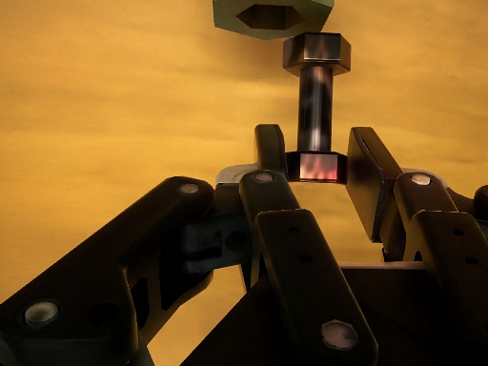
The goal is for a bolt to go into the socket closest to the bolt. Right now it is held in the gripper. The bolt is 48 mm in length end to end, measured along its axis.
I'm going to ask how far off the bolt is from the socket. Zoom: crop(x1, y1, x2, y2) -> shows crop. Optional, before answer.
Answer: crop(170, 0, 470, 300)
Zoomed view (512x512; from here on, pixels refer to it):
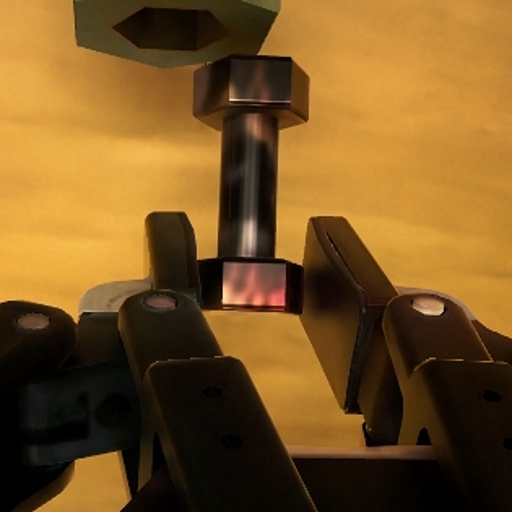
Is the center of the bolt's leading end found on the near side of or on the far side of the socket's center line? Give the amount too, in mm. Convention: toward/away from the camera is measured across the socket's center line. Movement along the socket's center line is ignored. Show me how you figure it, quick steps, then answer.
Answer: Leading end at [252, 68], socket at [171, 30]
Gap along the axis ≈ 6.7 mm
Pushed straight in, it lands at [253, 34]
Its miss has a component of 3.7 px to the far side
Scale that way ≈ 2.0 px/mm
Offset = 3.7 / 2.0 = 1.8 mm
=> far side, 1.8 mm
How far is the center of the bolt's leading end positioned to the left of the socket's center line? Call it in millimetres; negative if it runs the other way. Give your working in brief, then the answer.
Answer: Leading end at [252, 68], socket at [171, 30]
Gap along the axis ≈ 6.7 mm
Pushed straight in, it lands at [253, 34]
Its miss has a component of 81.4 px right
Scale that way ≈ 5.12 px/mm
Offset = 81.4 / 5.12 = 15.9 mm
=> -15.9
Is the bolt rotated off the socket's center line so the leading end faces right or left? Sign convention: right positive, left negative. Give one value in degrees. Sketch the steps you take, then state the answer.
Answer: Leading end at [252, 68]
30 mm back along its center line: [247, 220]
If it were straight, that would be at [247, 219]
The difference has a component of 0.1 px left
At about 5.2 px/mm, that's 0.1 / 5.2 = 0.0 mm
Its rear end leans asin(0.0 / 30) = 0° that way
=> 0
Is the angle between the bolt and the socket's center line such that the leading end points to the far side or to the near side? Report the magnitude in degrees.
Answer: near side, 1°
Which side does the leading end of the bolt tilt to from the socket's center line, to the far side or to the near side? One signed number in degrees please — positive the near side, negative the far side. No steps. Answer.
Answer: 1
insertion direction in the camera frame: [0.04, -1.00, 0.07]
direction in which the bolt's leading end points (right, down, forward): [0.04, -1.00, 0.05]
